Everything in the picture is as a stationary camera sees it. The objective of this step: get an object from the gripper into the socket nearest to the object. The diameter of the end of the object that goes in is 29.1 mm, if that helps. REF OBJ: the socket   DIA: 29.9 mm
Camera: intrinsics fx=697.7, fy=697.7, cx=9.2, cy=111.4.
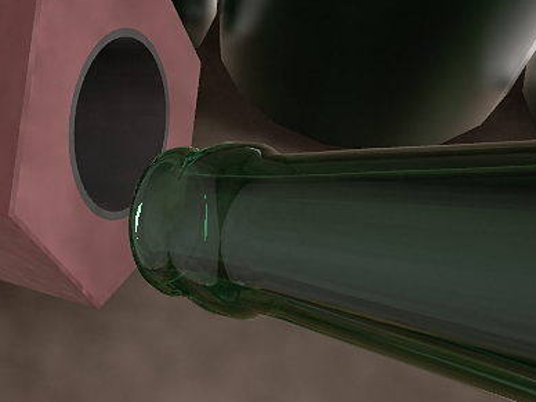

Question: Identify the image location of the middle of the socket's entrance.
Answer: [124, 124]

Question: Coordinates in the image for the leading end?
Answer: [169, 218]

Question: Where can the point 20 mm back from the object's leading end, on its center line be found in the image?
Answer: [274, 234]

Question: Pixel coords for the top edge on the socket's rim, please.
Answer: [135, 38]

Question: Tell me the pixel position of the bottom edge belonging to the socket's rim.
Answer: [112, 212]

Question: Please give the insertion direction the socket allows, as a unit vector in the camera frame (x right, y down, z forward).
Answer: [-0.76, -0.07, 0.64]

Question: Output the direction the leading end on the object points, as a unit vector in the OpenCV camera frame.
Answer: [-0.67, -0.01, 0.74]

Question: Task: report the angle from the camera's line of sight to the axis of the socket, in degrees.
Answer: 59°

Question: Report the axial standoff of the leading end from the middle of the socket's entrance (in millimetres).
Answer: 3.6 mm

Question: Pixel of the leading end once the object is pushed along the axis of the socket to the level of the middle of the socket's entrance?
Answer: [151, 215]

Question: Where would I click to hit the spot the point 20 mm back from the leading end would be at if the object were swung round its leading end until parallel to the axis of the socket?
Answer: [281, 239]

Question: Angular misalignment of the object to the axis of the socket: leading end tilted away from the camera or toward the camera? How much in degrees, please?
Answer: away, 8°

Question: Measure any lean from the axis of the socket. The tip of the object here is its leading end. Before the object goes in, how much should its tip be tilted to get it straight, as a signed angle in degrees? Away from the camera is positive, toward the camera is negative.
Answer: -8°

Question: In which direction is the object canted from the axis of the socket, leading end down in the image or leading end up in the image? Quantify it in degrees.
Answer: down, 2°

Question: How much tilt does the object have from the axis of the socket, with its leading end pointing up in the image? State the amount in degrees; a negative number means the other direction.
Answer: -2

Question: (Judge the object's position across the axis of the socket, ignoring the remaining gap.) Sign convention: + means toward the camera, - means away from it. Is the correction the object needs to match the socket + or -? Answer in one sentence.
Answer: The correction is +.

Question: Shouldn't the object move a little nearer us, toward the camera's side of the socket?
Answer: Yes

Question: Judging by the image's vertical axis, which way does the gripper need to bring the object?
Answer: Up

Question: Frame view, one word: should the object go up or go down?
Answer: up
